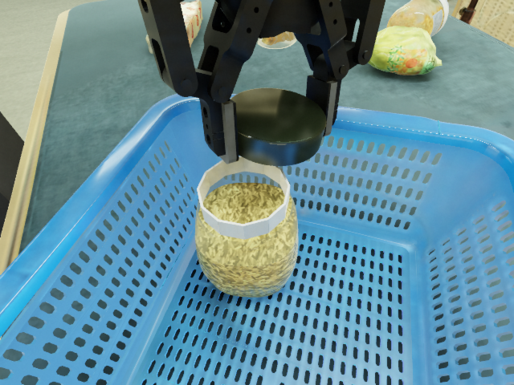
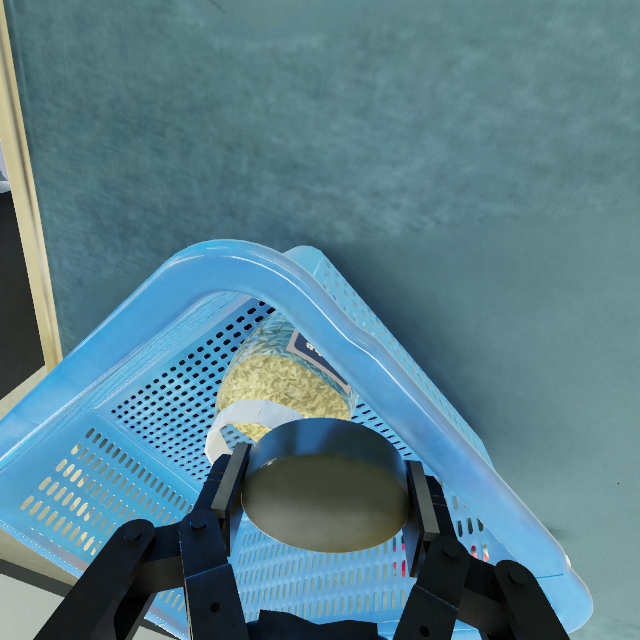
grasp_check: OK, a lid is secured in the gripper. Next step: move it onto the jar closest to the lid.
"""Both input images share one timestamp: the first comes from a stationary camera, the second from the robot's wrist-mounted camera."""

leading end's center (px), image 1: (272, 135)
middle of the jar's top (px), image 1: (243, 187)
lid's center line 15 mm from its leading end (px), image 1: (275, 115)
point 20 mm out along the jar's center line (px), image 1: (241, 164)
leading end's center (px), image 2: (326, 470)
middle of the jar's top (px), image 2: (259, 462)
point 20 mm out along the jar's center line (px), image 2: (244, 500)
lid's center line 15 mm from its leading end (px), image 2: (324, 504)
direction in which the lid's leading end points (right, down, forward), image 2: [0.08, -0.54, 0.84]
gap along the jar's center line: 11 mm
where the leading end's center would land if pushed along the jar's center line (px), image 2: (331, 448)
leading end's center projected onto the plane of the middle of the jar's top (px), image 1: (272, 148)
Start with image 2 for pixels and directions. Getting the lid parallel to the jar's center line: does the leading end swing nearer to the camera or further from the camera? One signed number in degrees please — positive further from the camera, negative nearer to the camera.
-2
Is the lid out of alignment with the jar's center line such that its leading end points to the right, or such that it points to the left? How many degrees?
left, 7°
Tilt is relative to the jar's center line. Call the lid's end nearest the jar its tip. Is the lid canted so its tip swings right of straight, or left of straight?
Left
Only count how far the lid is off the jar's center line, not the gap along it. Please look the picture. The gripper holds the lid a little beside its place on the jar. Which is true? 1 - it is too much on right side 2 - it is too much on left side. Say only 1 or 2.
1
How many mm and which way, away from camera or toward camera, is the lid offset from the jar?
27 mm toward the camera.
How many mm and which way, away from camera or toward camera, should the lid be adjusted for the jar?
27 mm away from the camera.
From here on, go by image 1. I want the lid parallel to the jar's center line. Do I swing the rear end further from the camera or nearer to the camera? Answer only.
nearer
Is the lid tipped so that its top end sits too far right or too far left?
right
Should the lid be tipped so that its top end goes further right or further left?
left
